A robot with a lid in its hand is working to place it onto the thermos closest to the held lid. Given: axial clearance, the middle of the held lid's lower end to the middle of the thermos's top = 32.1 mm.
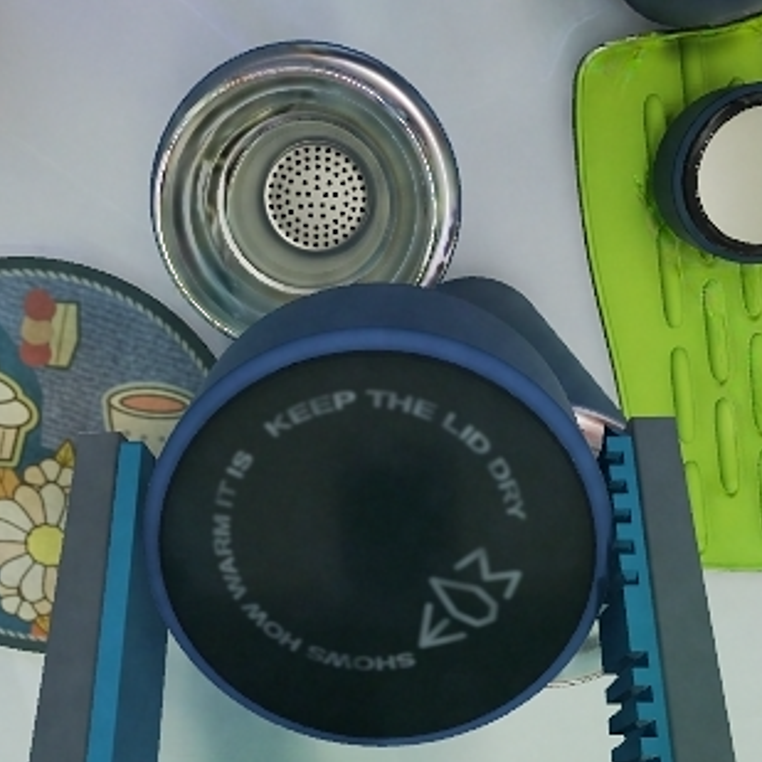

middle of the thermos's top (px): [295, 215]
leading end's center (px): [381, 475]
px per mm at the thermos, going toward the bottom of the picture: 5.6
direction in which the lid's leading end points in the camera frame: [0.04, -0.35, 0.94]
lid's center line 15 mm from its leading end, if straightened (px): [379, 510]
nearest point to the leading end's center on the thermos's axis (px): [274, 232]
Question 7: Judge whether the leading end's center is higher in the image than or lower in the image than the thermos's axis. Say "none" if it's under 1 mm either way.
lower
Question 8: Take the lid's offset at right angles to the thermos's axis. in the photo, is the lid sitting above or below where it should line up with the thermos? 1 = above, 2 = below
2
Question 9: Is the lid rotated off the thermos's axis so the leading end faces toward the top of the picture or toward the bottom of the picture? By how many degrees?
4° up
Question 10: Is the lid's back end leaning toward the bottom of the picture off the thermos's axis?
yes
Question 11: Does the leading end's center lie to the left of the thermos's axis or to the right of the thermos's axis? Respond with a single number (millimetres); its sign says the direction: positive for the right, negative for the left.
16
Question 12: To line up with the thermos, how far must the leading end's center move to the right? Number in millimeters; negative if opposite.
-16
